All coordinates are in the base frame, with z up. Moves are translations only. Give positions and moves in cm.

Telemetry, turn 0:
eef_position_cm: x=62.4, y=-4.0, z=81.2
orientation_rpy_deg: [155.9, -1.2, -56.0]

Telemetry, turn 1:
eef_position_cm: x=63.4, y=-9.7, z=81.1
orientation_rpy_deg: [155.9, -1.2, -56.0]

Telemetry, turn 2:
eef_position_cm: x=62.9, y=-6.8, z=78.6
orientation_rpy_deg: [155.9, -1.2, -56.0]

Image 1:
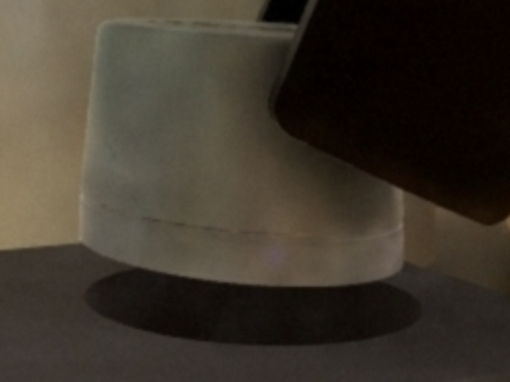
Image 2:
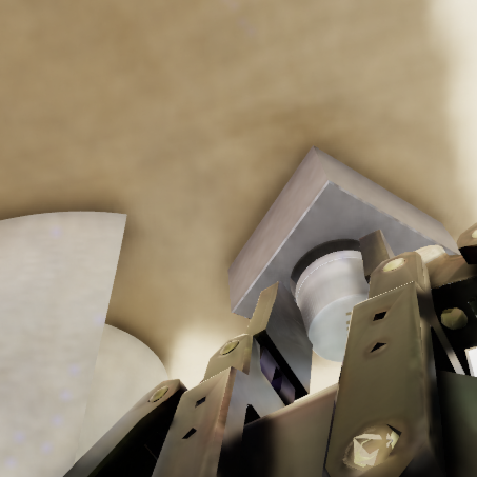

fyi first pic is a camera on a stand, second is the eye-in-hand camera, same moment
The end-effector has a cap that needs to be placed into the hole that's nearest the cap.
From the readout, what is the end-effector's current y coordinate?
-6.8 cm
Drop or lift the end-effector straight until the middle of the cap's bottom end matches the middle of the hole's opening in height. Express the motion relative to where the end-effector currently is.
x=0.0, y=0.0, z=-0.5
